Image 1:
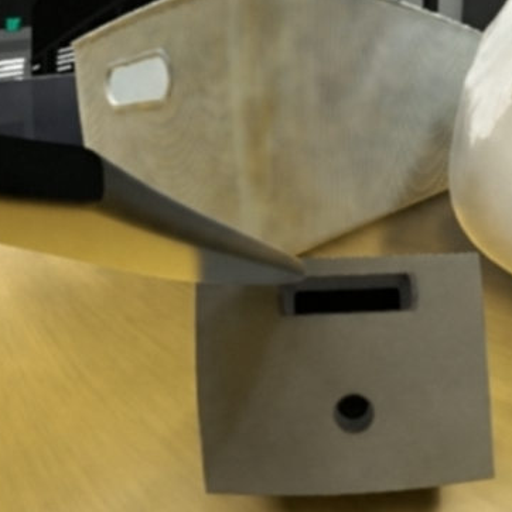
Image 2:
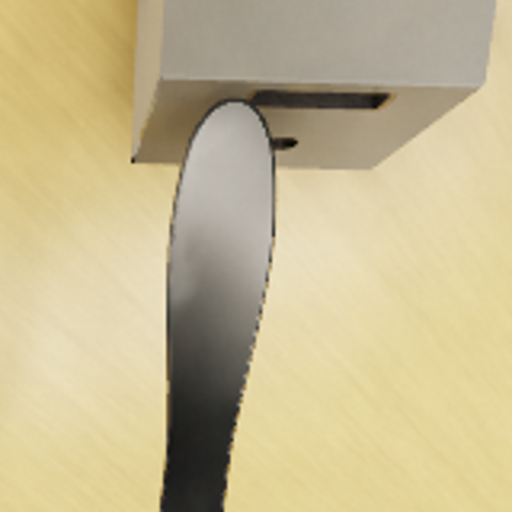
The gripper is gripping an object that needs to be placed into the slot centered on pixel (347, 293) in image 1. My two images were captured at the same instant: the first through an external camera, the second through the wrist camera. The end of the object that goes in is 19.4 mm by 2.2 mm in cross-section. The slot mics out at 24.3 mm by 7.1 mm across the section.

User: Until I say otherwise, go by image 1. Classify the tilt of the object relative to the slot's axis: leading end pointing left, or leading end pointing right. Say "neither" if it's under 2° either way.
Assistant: neither
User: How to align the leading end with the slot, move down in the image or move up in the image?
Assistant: Down
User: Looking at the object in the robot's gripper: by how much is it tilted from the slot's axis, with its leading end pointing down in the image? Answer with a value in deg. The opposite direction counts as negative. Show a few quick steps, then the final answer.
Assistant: Leading end at (263, 279)
50 mm back along its center line: (149, 246)
If it were straight, that would be at (161, 172)
The difference has a component of 73.4 px down in the image
At about 11.88 px/mm, that's 73.4 / 11.88 = 6.2 mm
Its back end leans asin(6.2 / 50) = 7° that way, so its leading end points up in the image
Answer: -7
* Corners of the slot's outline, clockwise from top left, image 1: (283, 277), (410, 272), (412, 309), (283, 314)
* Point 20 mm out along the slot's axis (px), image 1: (348, 274)
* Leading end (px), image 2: (235, 98)
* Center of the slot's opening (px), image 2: (318, 100)
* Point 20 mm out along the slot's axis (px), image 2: (306, 218)
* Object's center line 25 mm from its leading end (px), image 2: (219, 251)
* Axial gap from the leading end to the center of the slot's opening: 1.3 mm
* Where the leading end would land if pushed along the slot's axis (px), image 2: (235, 90)
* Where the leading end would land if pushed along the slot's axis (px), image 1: (264, 280)
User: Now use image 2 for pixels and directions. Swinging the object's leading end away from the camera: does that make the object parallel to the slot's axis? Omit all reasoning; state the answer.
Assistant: Yes
